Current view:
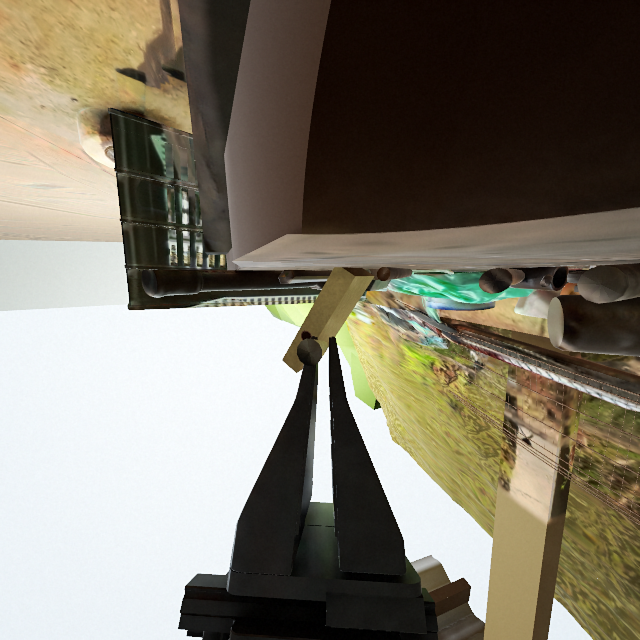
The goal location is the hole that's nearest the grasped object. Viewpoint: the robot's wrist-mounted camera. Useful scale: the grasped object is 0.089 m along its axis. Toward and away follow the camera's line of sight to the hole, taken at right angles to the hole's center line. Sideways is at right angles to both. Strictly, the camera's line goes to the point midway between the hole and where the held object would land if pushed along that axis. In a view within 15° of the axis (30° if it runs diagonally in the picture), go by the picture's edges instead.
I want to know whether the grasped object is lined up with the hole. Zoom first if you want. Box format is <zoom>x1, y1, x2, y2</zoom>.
<zoom>260, 300, 370, 410</zoom>
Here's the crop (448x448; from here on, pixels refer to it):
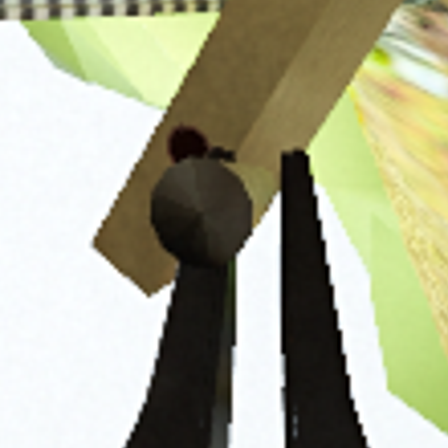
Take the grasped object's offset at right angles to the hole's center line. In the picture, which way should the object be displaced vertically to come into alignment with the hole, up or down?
Up
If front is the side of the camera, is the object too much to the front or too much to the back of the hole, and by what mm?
Too much to the front, 9.8 mm.
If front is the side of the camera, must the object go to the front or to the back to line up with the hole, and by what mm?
To the back, 9.8 mm.
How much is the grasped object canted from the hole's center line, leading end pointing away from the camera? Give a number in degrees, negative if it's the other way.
+28.0
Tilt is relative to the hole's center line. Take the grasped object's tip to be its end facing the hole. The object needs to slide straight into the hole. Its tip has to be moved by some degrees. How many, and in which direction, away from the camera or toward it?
28.0 degrees, toward the camera.
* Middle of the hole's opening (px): x=188, y=148
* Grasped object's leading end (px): x=255, y=185
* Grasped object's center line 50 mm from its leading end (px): x=237, y=194
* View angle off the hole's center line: 32.5°
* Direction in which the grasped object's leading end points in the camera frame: [0.04, 0.09, 1.00]
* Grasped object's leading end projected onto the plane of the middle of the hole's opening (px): x=267, y=177
